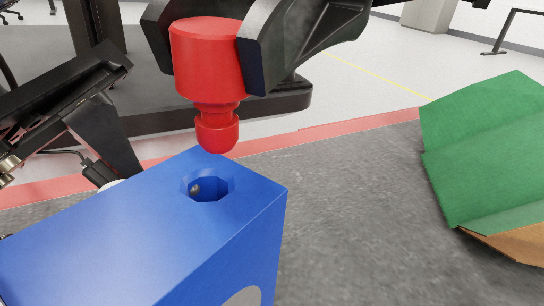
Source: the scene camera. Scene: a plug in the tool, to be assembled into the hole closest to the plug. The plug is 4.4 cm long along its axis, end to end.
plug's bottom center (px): (218, 145)
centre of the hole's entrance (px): (207, 184)
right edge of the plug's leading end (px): (235, 144)
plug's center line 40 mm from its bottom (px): (214, 38)
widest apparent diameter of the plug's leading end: 35 px
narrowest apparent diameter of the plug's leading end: 19 px
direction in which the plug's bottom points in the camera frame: [-0.07, 0.82, 0.57]
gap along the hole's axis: 17.7 mm
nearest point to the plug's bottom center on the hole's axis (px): (205, 147)
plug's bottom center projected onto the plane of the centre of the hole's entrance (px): (218, 181)
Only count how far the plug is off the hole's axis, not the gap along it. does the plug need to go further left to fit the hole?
yes
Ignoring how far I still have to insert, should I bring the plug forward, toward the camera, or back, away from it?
I should bring it forward.
